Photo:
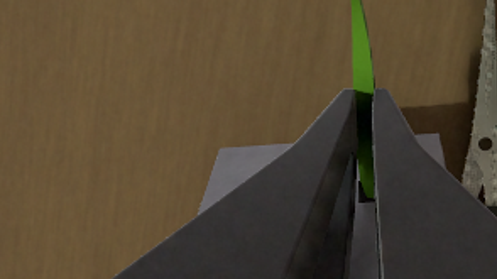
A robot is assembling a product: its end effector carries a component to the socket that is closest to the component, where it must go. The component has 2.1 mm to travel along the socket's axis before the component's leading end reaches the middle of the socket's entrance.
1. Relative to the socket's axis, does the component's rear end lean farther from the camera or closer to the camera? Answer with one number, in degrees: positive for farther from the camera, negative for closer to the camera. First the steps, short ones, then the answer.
If it were straight, the component would be seen about 40° from end-on
It's seen about 39° from end-on
Its rear end leans 40 - 39 = 1° closer to the camera, so its leading end points farther from the camera
So: -1
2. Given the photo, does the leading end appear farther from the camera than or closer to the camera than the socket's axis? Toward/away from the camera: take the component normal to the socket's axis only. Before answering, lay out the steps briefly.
Leading end at [371, 195], socket at [378, 190]
Gap along the axis ≈ 2.1 mm
Pushed straight in, it lands at [371, 200]
Its miss has a component of 9.1 px closer to the camera
Scale that way ≈ 2.92 px/mm
Offset = 9.1 / 2.92 = 3.1 mm
So: Closer
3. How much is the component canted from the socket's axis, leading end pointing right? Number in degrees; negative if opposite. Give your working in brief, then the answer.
Leading end at [371, 195]
50 mm back along its center line: [356, 39]
If it were straight, that would be at [354, 38]
The difference has a component of 2.3 px right
At about 4.68 px/mm, that's 2.3 / 4.68 = 0.5 mm
Its rear end leans asin(0.5 / 50) = 1° that way, so its leading end points left
So: -1
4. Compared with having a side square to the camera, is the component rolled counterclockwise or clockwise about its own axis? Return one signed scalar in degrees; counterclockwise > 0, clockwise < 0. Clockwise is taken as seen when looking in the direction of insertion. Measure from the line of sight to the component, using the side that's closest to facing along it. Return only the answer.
-13
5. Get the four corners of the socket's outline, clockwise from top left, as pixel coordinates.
[358, 180], [398, 178], [400, 200], [358, 203]
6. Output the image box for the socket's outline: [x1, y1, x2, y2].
[358, 178, 400, 203]
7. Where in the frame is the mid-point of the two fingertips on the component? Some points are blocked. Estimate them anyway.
[365, 109]
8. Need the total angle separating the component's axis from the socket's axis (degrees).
1°
